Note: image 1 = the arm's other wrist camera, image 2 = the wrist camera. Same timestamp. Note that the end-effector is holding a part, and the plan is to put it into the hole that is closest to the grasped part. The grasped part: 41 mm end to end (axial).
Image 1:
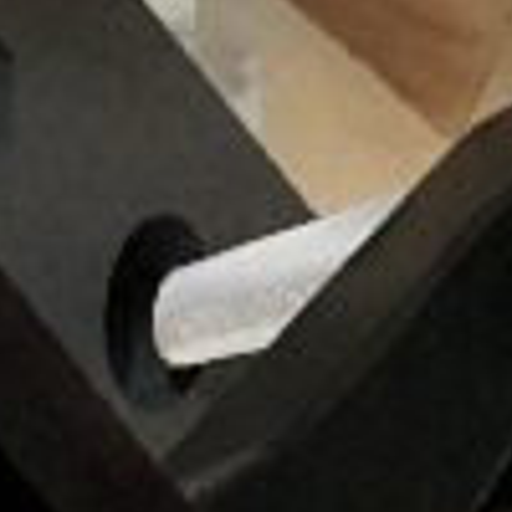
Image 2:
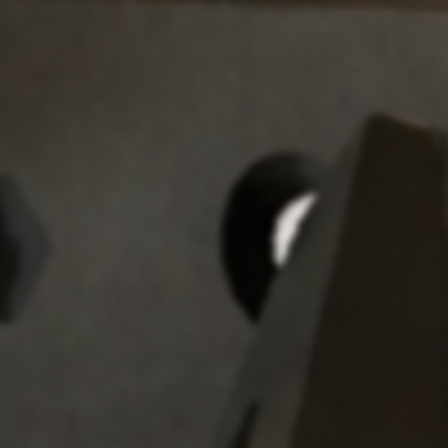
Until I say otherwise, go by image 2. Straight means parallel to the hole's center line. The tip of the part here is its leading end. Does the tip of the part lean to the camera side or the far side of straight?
It leans to the far side, by 14.7°.

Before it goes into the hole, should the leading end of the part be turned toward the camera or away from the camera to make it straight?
toward

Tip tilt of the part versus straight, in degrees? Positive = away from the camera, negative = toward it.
+14.7°
